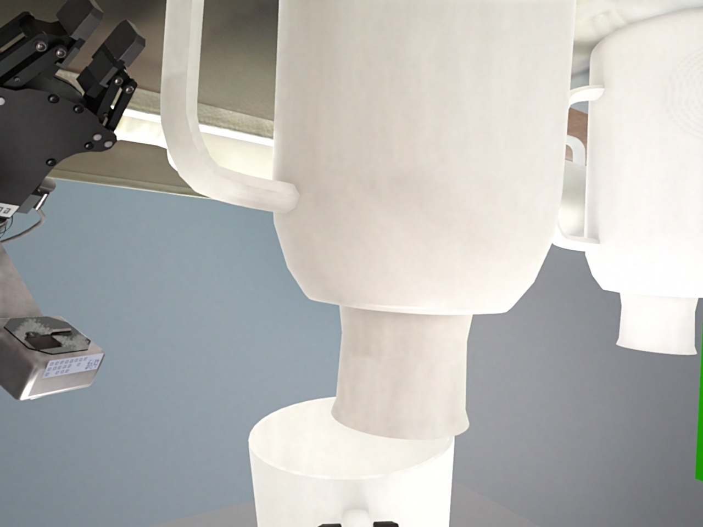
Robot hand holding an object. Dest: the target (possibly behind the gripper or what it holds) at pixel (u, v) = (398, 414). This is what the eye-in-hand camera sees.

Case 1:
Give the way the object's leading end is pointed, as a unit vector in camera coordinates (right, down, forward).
[-0.02, -1.00, -0.05]
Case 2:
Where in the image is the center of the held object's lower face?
(351, 429)
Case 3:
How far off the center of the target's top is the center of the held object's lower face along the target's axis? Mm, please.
7 mm
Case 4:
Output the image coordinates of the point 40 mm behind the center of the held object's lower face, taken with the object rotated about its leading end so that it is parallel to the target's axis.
(346, 517)
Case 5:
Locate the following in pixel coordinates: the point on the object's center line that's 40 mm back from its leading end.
(353, 515)
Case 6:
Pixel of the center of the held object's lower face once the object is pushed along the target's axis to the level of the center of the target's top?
(352, 412)
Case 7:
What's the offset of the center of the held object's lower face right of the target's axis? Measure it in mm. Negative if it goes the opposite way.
-21
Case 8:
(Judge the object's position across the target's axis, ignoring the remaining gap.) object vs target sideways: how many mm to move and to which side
21 mm, right
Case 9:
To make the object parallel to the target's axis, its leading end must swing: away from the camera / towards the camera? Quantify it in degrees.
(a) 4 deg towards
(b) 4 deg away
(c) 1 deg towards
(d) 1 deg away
b
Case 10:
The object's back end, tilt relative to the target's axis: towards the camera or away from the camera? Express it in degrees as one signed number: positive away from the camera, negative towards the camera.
4
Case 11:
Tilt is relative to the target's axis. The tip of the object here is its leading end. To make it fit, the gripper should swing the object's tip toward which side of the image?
Right
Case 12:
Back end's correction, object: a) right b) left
b
